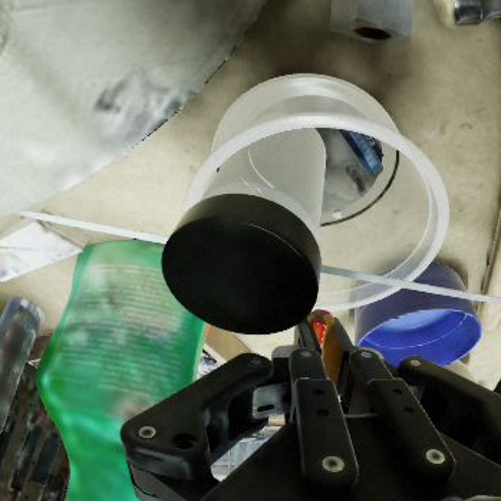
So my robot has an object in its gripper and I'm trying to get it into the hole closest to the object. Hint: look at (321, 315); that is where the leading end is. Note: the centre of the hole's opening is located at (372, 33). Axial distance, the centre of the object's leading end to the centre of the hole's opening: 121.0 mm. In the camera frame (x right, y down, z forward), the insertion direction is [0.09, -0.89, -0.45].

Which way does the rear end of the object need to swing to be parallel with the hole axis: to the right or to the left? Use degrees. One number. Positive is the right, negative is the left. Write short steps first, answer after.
Leading end at (321, 315)
10 mm back along its center line: (318, 332)
If it were straight, that would be at (317, 334)
The difference has a component of 0.2 px to the right
At about 2.13 px/mm, that's 0.2 / 2.13 = 0.1 mm
Its rear end leans asin(0.1 / 10) = 1° that way, so its leading end points to the left
Answer: -1
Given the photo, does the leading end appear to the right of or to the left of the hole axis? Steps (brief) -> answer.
Leading end at (321, 315), hole at (372, 33)
Gap along the axis ≈ 121.0 mm
Pushed straight in, it lands at (365, 34)
Its miss has a component of 6.3 px to the left
Scale that way ≈ 2.64 px/mm
Offset = 6.3 / 2.64 = 2.4 mm
Answer: Left
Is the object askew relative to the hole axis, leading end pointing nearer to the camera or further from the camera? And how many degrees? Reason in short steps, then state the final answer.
If it were straight, the object would be seen about 117° from end-on
It's seen about 126° from end-on
Its rear end leans 126 - 117 = 9° further from the camera, so its leading end points nearer to the camera
Answer: 9 degrees nearer
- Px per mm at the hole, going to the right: 2.7
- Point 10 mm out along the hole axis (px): (370, 56)
